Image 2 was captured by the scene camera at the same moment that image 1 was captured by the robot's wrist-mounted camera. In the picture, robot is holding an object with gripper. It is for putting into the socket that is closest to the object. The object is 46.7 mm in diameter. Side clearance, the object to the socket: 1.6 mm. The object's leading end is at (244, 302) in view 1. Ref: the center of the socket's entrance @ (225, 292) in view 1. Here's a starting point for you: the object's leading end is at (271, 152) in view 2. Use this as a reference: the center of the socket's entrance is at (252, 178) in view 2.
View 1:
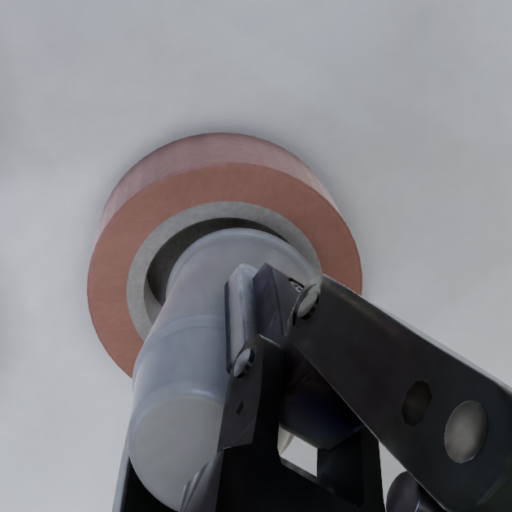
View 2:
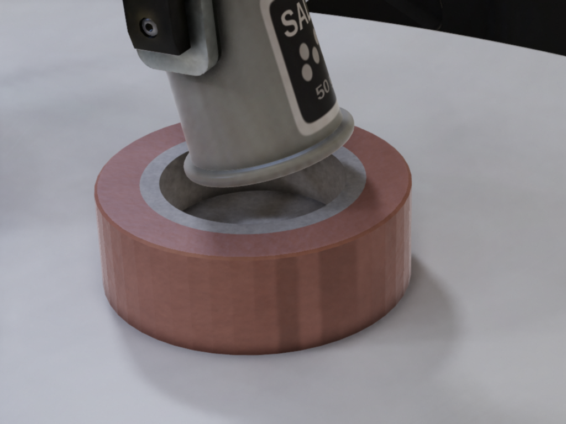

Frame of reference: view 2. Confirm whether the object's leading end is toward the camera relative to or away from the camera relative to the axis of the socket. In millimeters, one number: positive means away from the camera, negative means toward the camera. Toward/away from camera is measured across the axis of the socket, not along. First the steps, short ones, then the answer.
View 2: leading end at (271, 152), socket at (252, 178)
View 1: leading end at (244, 302), socket at (225, 292)
Let g be the gap along the axis, d the offset away from view 2's camera, and s the offset to the right in view 2
s ≈ 5.1 mm
In view 2 it looks 6.6 mm out along the axis: 0.89 g + 0.46 d = 6.6
In view 1 it looks 3.5 mm out along the axis: 0.52 g - 0.85 d + 0.11 s = 3.5
Solving: g = 7.0 mm, d = 0.8 mm
=> +0.8
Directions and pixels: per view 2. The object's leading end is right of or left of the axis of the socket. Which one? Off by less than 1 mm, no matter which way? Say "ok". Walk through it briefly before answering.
Leading end at (271, 152), socket at (252, 178)
Gap along the axis ≈ 7.0 mm
Pushed straight in, it lands at (272, 175)
Its miss has a component of 19.2 px right
Scale that way ≈ 3.75 px/mm
Offset = 19.2 / 3.75 = 5.1 mm
=> right
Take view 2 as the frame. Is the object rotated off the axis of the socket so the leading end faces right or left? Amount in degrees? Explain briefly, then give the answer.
Leading end at (271, 152)
30 mm back along its center line: (239, 47)
If it were straight, that would be at (267, 47)
The difference has a component of 28.1 px left
At about 3.89 px/mm, that's 28.1 / 3.89 = 7.2 mm
Its tail end leans asin(7.2 / 30) = 14° that way, so its leading end points right
=> 14° right
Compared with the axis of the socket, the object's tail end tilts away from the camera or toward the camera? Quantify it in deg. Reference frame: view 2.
8° away
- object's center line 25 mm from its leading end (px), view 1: (231, 342)
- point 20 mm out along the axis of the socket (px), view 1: (231, 331)
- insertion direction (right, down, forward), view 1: [-0.03, -0.26, 0.97]
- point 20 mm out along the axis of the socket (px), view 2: (249, 110)
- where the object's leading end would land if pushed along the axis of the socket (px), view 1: (242, 289)
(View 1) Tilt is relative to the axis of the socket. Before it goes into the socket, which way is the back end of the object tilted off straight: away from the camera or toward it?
The back end is tilted 10° toward the camera.
